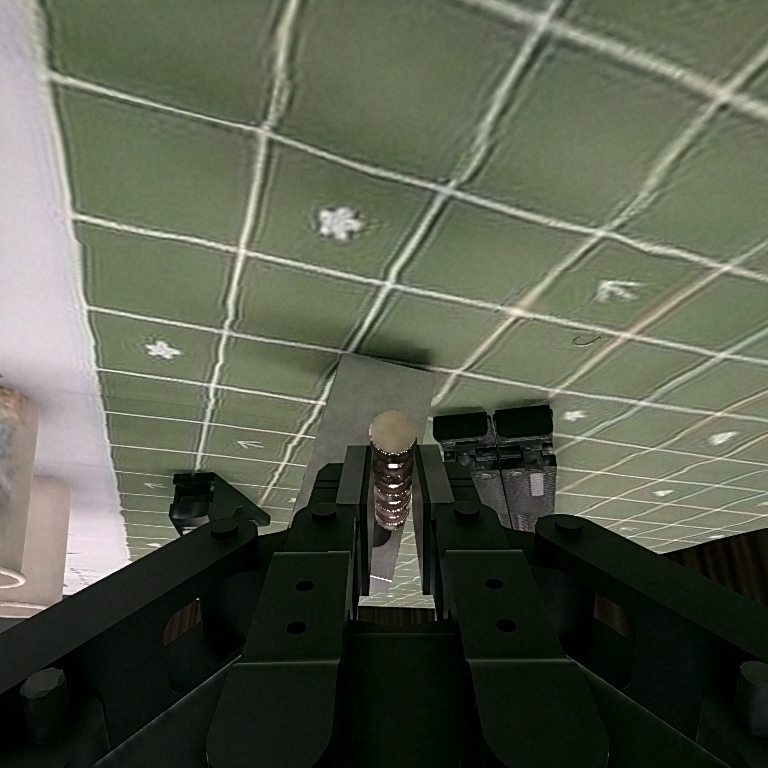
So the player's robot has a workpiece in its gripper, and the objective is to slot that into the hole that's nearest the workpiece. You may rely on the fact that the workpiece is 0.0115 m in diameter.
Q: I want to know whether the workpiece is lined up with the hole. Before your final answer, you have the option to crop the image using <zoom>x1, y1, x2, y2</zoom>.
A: <zoom>340, 470, 440, 570</zoom>
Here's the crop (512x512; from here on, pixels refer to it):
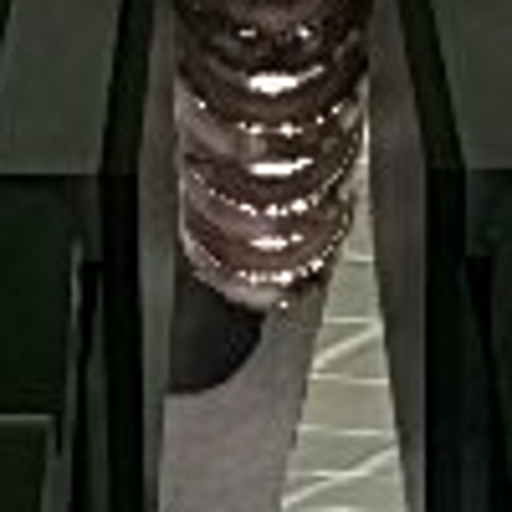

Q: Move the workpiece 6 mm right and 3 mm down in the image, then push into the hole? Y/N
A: No. That move goes the wrong way. Swing the workpiece's back end 3° right, pivoting on its leading end. Shift the workpiece 6 mm left and 3 mm down in the image. Then slide it straight in.
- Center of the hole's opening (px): (176, 305)
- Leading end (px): (266, 256)
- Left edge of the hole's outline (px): (86, 304)
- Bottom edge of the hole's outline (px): (175, 396)
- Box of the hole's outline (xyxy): [87, 217, 264, 396]
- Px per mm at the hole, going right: 14.4
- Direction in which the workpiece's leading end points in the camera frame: [0.01, 0.47, 0.88]
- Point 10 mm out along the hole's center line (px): (181, 270)

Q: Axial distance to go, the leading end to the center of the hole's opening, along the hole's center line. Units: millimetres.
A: Hard to tell when looking along the axis: probably 0 to 5 mm. A side view would help.
